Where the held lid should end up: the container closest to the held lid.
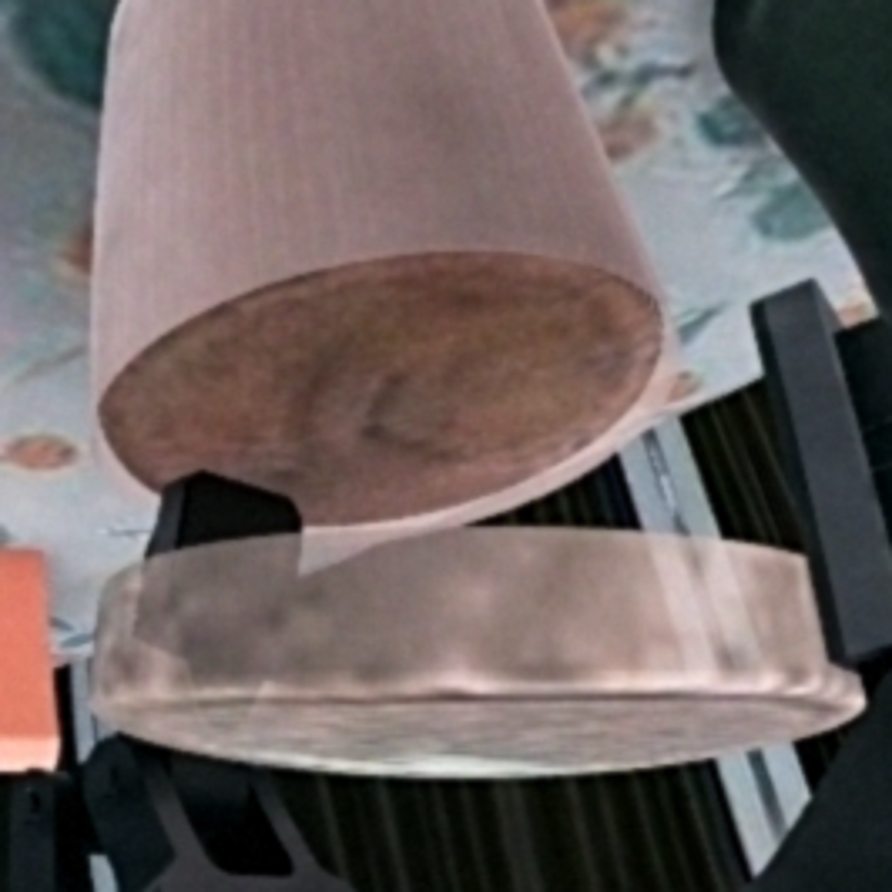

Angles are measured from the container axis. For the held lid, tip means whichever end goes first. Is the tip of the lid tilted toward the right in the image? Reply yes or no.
yes
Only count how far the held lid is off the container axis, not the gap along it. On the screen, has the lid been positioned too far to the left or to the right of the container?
It has been positioned too far to the right.
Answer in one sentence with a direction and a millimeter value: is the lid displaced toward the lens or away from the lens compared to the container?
It is displaced 8 mm toward the lens.
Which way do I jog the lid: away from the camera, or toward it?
away
